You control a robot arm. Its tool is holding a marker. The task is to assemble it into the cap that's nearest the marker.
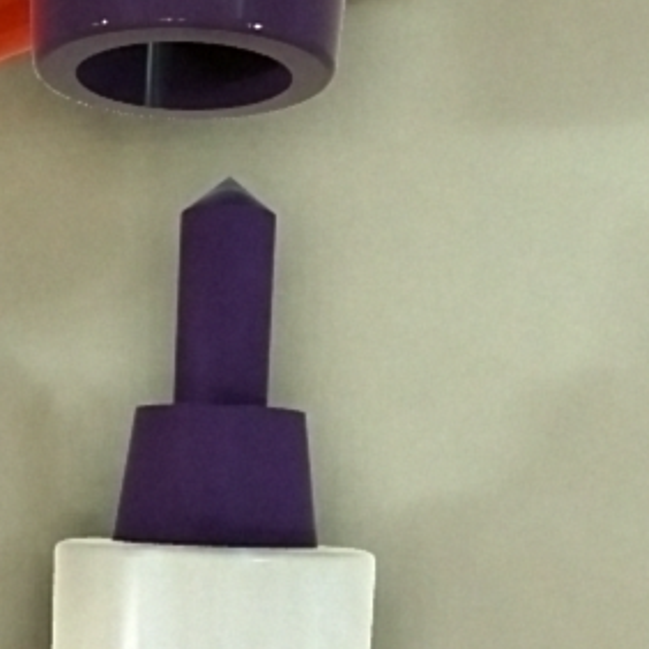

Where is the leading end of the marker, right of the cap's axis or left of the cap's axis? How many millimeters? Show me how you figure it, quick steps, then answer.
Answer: Leading end at (229, 175), cap at (183, 78)
Gap along the axis ≈ 4.9 mm
Pushed straight in, it lands at (234, 77)
Its miss has a component of 50.2 px right
Scale that way ≈ 19.45 px/mm
Offset = 50.2 / 19.45 = 2.6 mm
Final answer: Right, 2.6 mm
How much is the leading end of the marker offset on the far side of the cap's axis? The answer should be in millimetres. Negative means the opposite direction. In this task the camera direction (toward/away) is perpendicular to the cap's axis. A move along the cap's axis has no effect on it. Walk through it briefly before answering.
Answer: Leading end at (229, 175), cap at (183, 78)
Gap along the axis ≈ 4.9 mm
Pushed straight in, it lands at (234, 77)
Its miss has a component of 2.5 px towards the camera
Scale that way ≈ 6.15 px/mm
Offset = 2.5 / 6.15 = 0.4 mm
Final answer: -0.4
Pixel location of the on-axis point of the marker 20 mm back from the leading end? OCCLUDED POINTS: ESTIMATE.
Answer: (213, 563)
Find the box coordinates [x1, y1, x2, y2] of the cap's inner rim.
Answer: [75, 41, 293, 110]
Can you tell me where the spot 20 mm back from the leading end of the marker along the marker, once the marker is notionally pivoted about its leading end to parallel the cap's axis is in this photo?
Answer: (213, 562)
